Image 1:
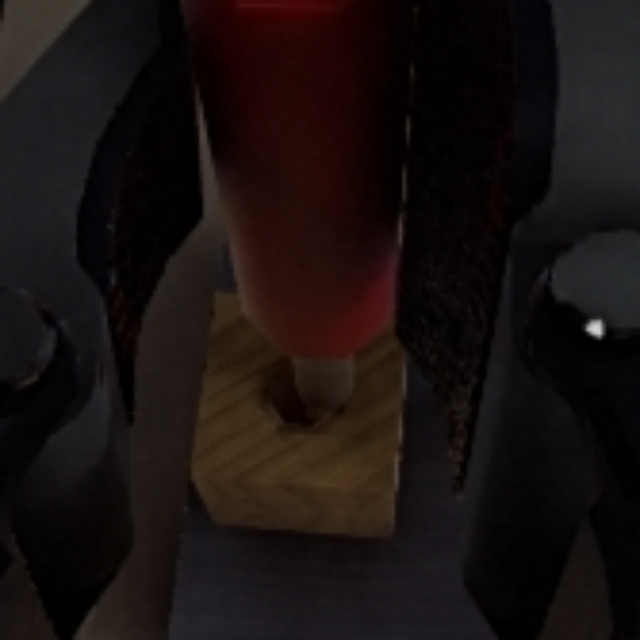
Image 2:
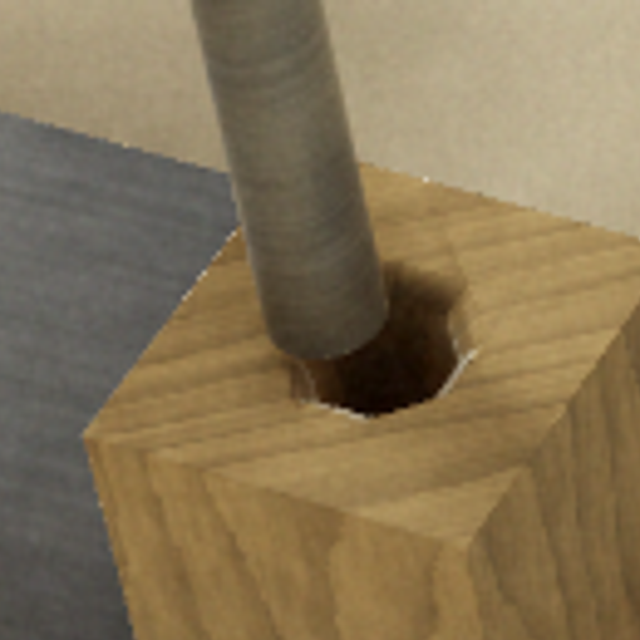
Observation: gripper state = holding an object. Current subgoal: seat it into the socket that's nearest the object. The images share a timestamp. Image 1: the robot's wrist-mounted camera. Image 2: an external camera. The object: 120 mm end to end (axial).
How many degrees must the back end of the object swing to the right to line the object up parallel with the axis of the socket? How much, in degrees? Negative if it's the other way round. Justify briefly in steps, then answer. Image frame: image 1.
Lower end at x=324, y=383
50 mm back along its center line: x=318, y=262
If it were straight, that would be at x=310, y=252
The difference has a component of 6.6 px to the right
At about 8.63 px/mm, that's 6.6 / 8.63 = 0.8 mm
Its back end leans asin(0.8 / 50) = 1° that way, so its lower end points to the left
Answer: -1

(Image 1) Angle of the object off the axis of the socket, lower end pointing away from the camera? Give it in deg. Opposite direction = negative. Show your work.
Lower end at x=324, y=383
50 mm back along its center line: x=318, y=262
If it were straight, that would be at x=310, y=252
The difference has a component of 10.5 px nearer to the camera
At about 7.78 px/mm, that's 10.5 / 7.78 = 1.3 mm
Its back end leans asin(1.3 / 50) = 1° that way, so its lower end points further from the camera
Answer: +1

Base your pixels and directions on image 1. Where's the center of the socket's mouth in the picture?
x=301, y=389

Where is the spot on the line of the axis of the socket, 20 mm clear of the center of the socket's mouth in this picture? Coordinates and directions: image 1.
x=294, y=345

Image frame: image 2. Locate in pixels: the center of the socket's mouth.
x=379, y=340

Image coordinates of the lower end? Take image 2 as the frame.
x=327, y=322

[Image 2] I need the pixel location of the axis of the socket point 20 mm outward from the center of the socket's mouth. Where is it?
x=333, y=122

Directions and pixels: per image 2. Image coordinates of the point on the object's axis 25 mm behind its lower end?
x=265, y=39

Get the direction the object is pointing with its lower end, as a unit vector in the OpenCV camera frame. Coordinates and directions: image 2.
[0.19, 0.64, 0.74]

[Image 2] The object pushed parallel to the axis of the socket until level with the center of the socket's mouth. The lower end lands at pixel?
x=330, y=335

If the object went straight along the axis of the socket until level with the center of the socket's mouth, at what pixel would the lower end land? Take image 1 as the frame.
x=325, y=386

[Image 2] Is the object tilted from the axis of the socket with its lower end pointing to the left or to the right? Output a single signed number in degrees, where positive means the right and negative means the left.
0
